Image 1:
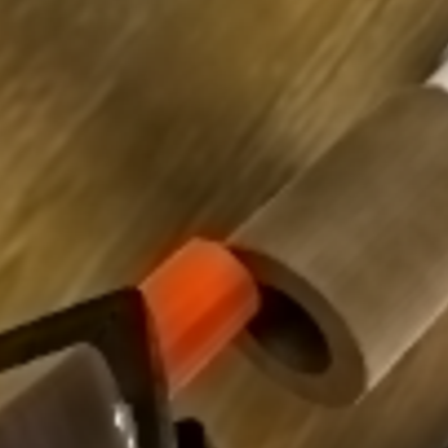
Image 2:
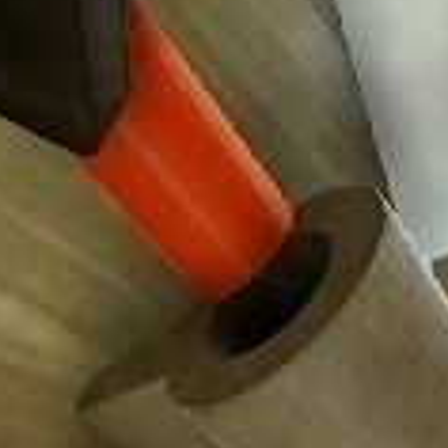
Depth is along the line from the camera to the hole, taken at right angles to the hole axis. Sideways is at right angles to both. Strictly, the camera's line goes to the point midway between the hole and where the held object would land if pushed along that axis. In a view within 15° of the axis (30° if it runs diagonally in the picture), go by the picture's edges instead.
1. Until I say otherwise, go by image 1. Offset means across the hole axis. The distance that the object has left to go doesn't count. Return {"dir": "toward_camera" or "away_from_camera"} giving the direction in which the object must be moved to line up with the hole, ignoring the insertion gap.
{"dir": "toward_camera"}
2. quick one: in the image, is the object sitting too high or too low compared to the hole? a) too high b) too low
a
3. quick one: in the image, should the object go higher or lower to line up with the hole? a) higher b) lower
b
